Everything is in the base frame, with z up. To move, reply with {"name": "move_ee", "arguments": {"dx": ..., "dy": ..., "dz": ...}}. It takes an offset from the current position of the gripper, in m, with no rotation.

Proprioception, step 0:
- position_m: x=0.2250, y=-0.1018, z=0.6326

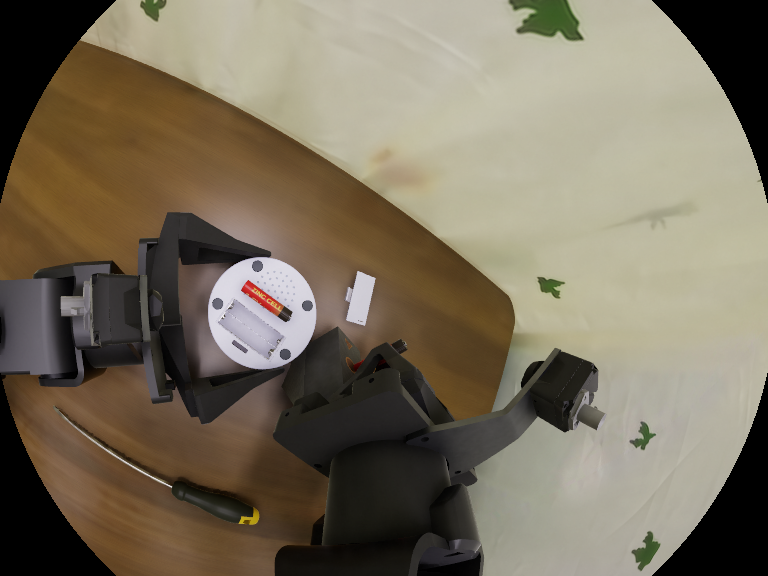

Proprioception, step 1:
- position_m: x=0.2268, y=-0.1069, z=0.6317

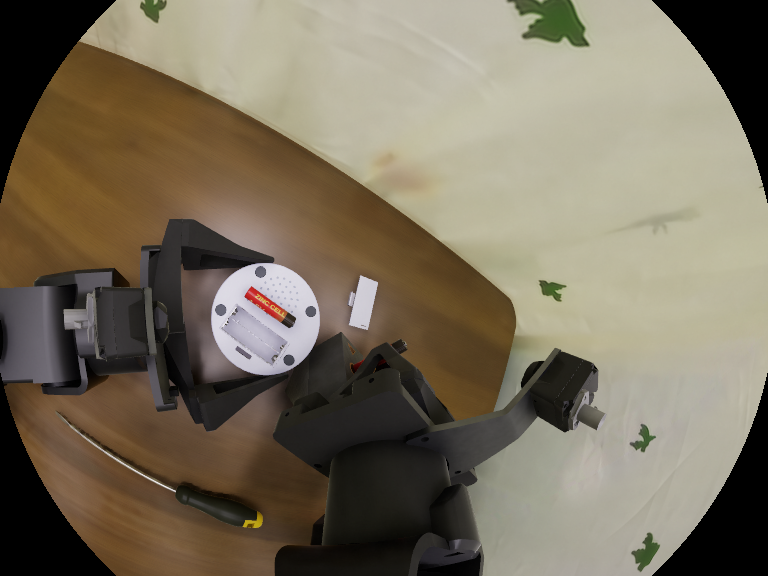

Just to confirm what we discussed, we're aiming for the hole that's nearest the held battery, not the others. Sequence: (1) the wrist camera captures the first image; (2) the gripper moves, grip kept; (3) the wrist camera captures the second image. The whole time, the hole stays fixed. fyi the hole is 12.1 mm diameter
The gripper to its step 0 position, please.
{"name": "move_ee", "arguments": {"dx": -0.0018, "dy": 0.0051, "dz": 0.0009}}
